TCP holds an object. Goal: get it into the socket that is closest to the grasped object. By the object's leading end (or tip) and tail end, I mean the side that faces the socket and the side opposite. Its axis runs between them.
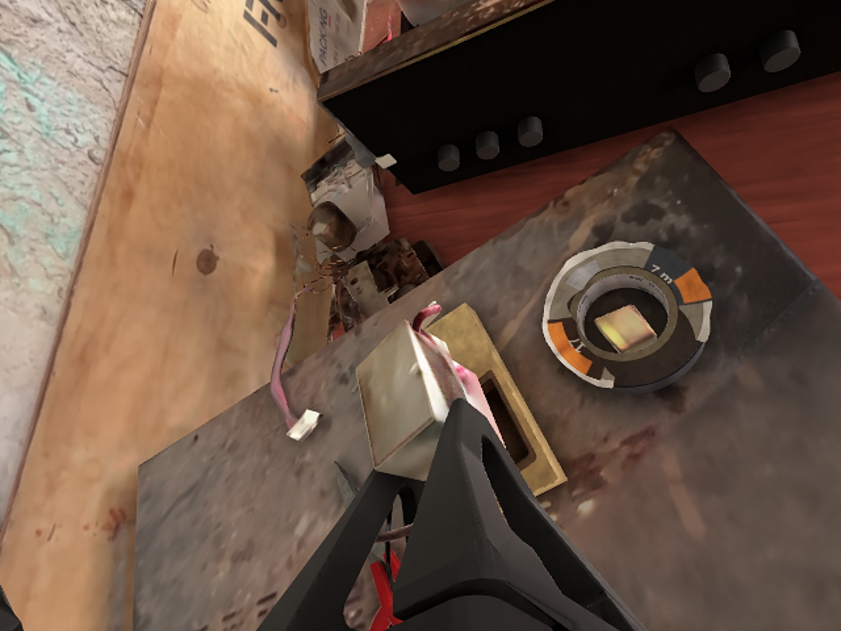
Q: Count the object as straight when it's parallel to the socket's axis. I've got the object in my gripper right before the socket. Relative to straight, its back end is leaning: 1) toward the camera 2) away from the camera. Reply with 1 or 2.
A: 2

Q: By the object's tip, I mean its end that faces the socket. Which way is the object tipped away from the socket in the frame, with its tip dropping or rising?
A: dropping
